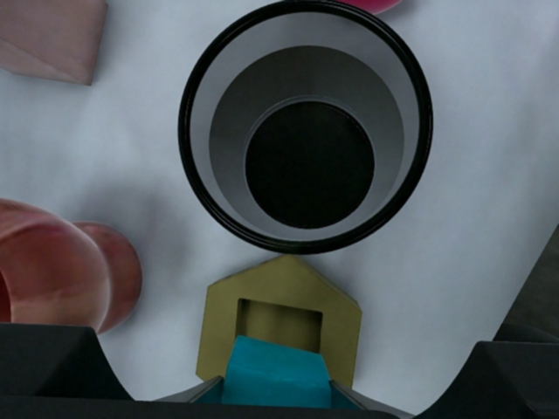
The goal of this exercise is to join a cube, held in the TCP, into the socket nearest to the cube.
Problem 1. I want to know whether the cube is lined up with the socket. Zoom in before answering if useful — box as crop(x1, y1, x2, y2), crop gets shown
crop(200, 209, 410, 419)
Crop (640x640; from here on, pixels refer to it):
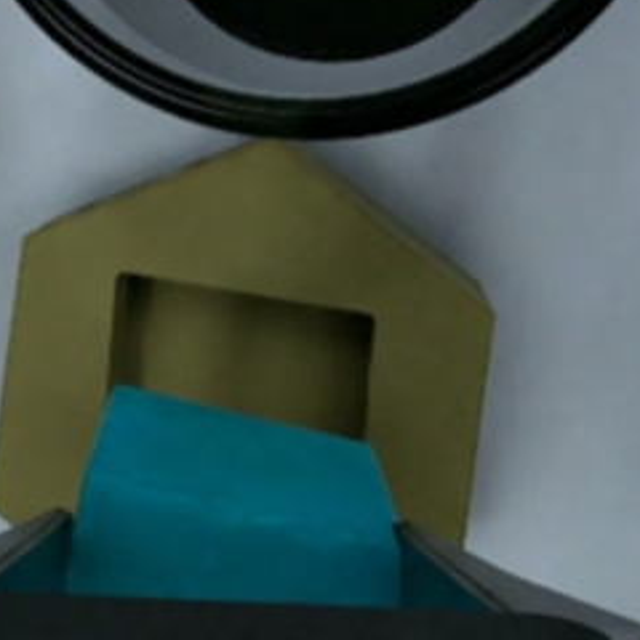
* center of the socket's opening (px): (234,412)
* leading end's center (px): (220,532)
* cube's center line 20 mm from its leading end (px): (223,594)
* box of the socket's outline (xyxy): [85, 271, 386, 558]
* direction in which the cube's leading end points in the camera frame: [-0.04, 0.05, 1.00]
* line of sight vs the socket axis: 21°
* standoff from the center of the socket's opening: 20 mm
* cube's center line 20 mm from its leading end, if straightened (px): (202,596)
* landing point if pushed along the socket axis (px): (235,480)
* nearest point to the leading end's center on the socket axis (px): (219,456)
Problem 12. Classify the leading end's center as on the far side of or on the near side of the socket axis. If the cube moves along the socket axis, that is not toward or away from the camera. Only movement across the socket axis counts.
far side
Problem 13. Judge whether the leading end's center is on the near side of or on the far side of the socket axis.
far side
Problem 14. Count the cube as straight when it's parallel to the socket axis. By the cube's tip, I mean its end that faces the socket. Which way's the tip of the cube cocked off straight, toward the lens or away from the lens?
Away
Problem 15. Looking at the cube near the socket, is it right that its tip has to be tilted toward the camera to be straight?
Yes
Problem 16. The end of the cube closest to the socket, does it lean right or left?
It leans left.
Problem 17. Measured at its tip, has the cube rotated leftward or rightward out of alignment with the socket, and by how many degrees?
Leftward, 8°
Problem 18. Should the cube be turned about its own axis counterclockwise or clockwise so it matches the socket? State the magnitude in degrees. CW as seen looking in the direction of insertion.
counterclockwise, 6°
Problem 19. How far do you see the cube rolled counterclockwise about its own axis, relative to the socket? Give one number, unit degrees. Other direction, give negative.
-6
